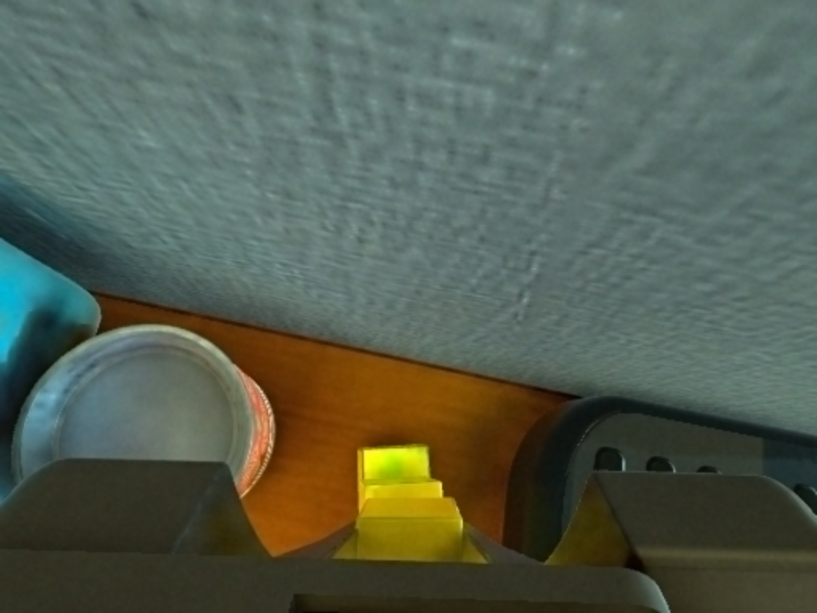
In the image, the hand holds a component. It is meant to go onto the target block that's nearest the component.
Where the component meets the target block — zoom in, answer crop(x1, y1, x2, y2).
crop(330, 413, 530, 613)
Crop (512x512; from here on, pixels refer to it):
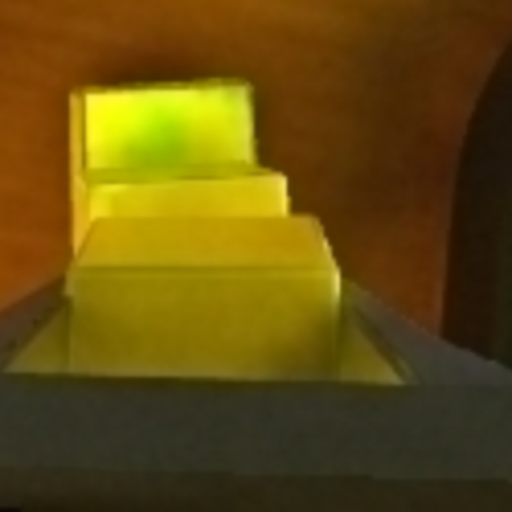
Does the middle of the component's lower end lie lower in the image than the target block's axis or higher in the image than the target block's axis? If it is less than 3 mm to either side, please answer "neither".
neither
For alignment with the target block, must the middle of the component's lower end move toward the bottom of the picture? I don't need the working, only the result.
no
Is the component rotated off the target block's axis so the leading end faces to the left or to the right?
right
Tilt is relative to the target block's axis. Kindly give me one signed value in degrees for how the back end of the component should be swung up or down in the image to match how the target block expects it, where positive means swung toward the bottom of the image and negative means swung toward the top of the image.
-5°
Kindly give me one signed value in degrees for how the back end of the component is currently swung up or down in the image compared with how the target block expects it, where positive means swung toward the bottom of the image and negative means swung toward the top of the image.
+5°
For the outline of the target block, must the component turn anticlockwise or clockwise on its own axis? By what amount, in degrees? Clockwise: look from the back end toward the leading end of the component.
2° anticlockwise
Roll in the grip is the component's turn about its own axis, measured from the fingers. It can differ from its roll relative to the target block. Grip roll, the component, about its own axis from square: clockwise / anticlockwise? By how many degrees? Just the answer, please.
1° anticlockwise
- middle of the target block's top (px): [193, 295]
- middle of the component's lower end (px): [206, 332]
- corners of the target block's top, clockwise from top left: [86, 183], [287, 170], [302, 408], [92, 429]
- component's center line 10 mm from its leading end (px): [205, 356]
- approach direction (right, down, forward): [-0.16, 0.27, 0.95]
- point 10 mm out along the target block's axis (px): [205, 307]
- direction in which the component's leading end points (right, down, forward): [0.01, 0.19, 0.98]
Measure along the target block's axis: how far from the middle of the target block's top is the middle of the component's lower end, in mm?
Unclear when looking along the axis: about 0 to 18 mm. A look from the side would help.
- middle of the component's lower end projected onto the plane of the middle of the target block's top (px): [189, 312]
